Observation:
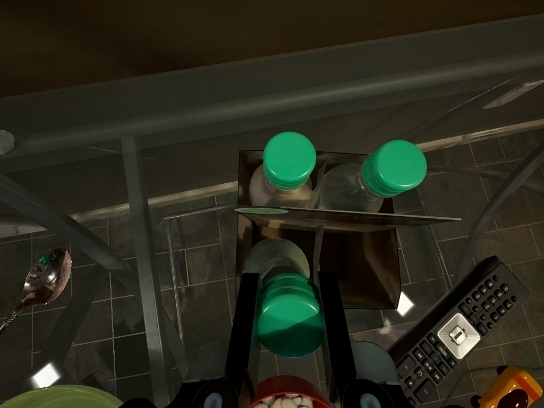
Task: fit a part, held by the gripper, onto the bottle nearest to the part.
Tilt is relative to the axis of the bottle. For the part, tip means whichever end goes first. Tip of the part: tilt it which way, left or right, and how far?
5° to the left

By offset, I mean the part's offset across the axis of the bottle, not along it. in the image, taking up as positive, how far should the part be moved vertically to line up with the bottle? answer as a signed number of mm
+3.8 mm

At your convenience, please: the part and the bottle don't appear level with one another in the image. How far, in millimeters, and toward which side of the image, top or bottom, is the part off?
Toward the bottom, 3.8 mm

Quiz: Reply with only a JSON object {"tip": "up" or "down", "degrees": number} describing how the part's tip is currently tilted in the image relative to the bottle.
{"tip": "up", "degrees": 21}

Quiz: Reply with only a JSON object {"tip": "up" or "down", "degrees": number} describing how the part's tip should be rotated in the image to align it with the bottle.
{"tip": "down", "degrees": 21}

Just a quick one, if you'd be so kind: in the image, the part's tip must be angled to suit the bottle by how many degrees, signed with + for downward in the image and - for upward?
+21°

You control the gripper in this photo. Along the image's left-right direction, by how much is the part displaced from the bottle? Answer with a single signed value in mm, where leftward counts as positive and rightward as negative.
-2.5 mm
